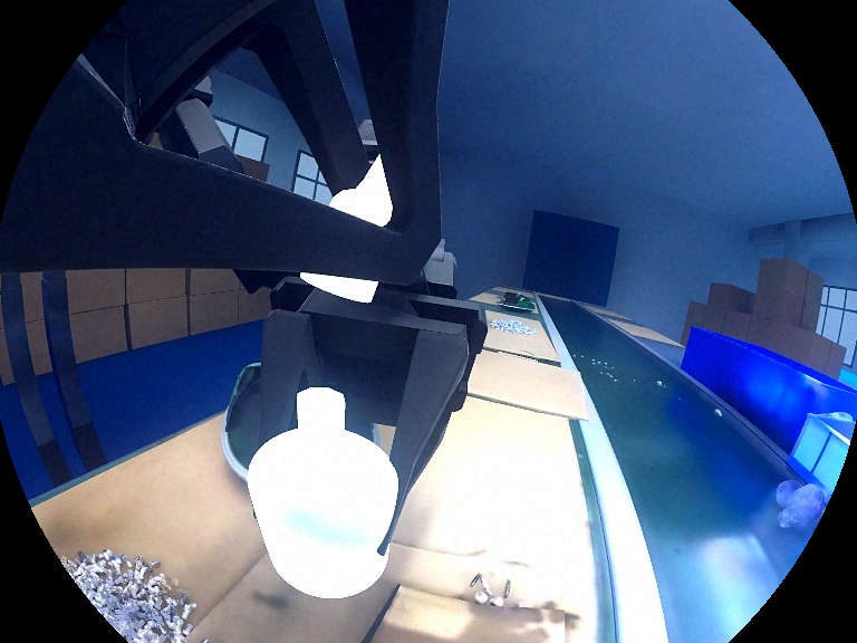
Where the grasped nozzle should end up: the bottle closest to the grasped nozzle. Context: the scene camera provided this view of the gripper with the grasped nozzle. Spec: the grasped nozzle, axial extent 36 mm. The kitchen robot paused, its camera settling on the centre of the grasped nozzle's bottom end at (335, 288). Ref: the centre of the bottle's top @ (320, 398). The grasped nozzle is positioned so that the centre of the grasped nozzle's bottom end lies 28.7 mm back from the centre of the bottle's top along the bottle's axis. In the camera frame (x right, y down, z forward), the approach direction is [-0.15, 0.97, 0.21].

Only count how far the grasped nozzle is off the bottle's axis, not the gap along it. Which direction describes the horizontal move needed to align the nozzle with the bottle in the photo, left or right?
Left
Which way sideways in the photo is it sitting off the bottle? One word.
right
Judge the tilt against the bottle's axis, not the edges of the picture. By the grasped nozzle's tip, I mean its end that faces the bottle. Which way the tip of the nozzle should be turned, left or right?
It should be turned to the right.
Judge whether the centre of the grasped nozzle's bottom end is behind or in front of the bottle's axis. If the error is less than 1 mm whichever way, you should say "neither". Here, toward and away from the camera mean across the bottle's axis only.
in front
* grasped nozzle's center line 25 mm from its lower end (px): (378, 183)
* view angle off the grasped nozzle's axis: 82°
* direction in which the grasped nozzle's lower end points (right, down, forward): [-0.38, 0.91, 0.14]
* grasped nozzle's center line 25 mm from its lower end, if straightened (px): (351, 176)
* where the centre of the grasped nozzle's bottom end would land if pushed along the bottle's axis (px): (328, 403)
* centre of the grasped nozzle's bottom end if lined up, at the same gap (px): (326, 285)
